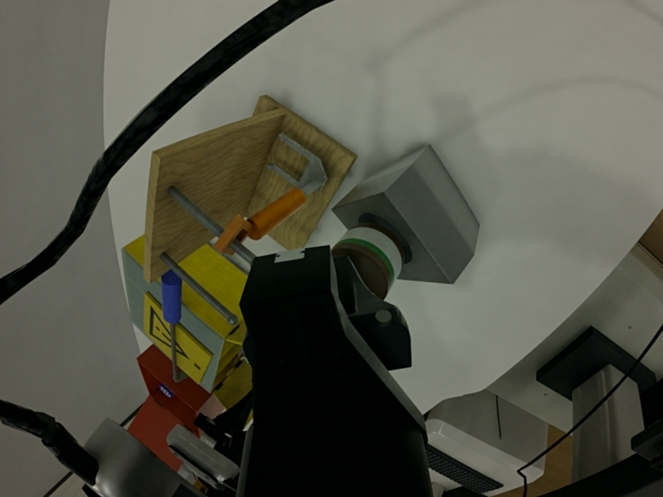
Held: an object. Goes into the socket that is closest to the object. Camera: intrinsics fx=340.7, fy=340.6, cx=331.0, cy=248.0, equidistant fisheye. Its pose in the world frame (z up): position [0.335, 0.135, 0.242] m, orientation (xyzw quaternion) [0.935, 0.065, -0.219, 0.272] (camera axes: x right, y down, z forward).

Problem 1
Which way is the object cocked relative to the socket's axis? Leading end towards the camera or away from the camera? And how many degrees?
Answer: Away, 28 deg

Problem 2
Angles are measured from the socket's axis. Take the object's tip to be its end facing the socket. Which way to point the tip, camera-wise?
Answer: Toward the camera.

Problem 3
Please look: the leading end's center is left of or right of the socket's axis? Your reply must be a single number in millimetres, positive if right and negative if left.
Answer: 0.1

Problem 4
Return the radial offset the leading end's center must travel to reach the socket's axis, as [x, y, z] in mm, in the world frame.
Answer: [-0.2, -0.3, -0.2]

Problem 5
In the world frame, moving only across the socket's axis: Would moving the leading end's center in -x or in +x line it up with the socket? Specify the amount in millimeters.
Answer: -x, 0.2 mm

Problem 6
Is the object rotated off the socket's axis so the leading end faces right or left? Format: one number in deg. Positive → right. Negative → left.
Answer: -5

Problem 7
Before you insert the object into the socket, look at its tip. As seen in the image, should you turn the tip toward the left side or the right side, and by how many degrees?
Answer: The right side, 5 degrees

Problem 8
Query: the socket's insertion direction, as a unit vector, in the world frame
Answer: [0.33, 0.41, -0.85]

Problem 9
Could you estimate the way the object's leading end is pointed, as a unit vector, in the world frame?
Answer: [0.02, 0.05, -1.00]
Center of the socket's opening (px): [384, 239]
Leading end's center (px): [374, 250]
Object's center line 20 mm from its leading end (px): [361, 268]
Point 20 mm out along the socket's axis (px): [364, 260]
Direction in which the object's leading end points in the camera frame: [0.46, -0.52, 0.72]
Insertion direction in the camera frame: [0.67, -0.68, 0.30]
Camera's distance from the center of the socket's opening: 22.1 cm
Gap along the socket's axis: 10.9 mm
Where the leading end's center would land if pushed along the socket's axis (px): [384, 239]
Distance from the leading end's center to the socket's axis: 0.4 mm
